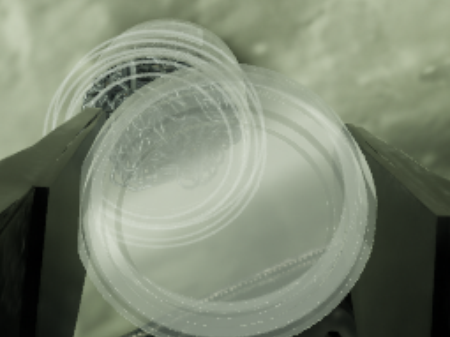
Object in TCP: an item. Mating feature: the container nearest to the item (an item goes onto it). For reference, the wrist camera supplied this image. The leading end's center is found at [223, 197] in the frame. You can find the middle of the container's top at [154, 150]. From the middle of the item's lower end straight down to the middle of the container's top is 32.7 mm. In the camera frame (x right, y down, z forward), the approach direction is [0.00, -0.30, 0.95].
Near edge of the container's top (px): [163, 60]
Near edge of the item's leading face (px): [241, 62]
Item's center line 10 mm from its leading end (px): [224, 220]
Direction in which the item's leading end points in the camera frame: [0.00, -0.30, 0.95]
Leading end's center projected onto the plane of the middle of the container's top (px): [221, 142]
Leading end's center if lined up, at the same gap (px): [140, 207]
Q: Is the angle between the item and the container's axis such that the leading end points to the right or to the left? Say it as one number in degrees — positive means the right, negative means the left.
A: 0
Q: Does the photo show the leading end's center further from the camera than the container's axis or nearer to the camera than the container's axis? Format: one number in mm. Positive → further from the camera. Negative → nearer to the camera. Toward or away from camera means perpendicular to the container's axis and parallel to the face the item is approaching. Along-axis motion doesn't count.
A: -4
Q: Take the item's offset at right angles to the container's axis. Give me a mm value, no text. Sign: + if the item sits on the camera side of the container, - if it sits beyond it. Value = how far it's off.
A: 4
